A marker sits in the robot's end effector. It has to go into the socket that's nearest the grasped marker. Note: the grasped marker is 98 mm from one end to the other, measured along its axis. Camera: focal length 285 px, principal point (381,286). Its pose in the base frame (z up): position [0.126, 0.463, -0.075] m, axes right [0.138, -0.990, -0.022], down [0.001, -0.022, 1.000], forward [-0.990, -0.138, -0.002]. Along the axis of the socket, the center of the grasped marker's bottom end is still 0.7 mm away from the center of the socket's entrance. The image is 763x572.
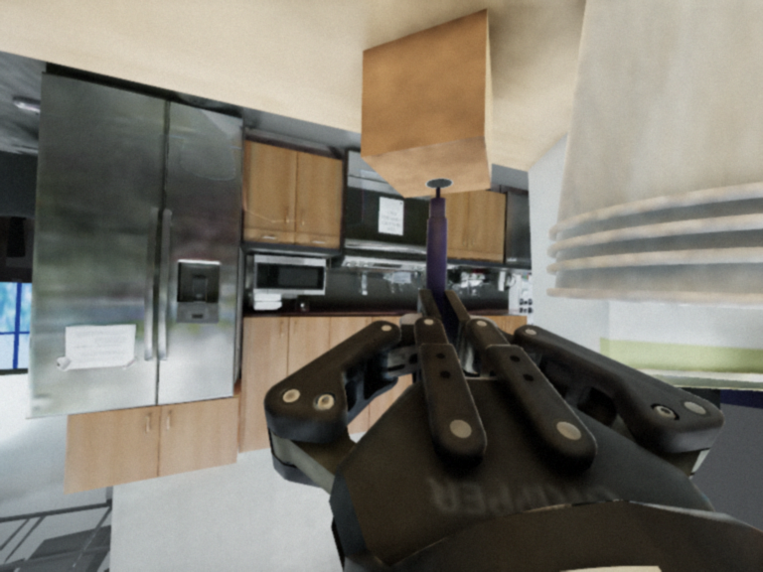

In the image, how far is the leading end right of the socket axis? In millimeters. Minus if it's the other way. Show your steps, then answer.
Leading end at (438,187), socket at (439,183)
Gap along the axis ≈ 0.7 mm
Pushed straight in, it lands at (438,185)
Its miss has a component of 0.8 px left
Scale that way ≈ 1.77 px/mm
Offset = 0.8 / 1.77 = 0.5 mm
Answer: -0.5
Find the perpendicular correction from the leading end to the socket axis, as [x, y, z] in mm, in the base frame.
[3.3, 0.6, 0.0]
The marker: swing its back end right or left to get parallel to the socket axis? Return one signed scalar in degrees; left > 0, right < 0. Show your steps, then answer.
Leading end at (438,187)
50 mm back along its center line: (436,272)
If it were straight, that would be at (436,272)
The difference has a component of 0.0 px left
At about 1.76 px/mm, that's 0.0 / 1.76 = 0.0 mm
Its back end leans asin(0.0 / 50) = 0° that way
Answer: 0
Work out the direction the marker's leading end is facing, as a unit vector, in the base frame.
[-0.02, -0.01, -1.00]
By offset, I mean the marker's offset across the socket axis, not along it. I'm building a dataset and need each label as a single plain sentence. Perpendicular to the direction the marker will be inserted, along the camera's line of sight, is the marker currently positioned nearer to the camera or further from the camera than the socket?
It is positioned further from the camera.
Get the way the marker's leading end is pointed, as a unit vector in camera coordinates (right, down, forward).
[0.03, -1.00, 0.02]
